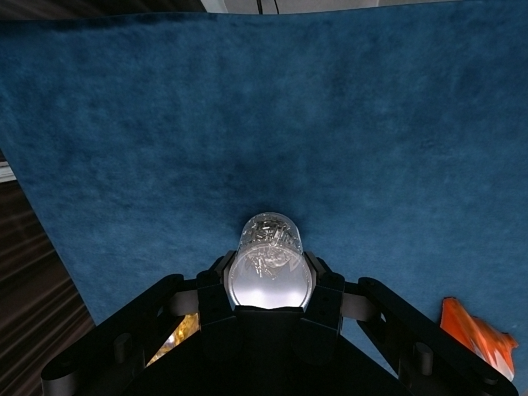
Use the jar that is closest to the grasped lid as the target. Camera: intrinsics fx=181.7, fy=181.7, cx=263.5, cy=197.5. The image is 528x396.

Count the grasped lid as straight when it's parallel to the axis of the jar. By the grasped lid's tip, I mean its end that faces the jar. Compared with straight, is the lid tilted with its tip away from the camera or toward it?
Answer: It's tilted with its tip away from the camera.
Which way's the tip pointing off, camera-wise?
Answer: Away from the camera.
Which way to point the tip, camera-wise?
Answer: Toward the camera.
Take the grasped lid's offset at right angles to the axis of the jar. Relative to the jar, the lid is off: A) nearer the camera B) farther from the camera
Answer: B
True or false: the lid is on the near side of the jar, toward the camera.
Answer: False
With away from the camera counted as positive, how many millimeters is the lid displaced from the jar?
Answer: 3.1 mm
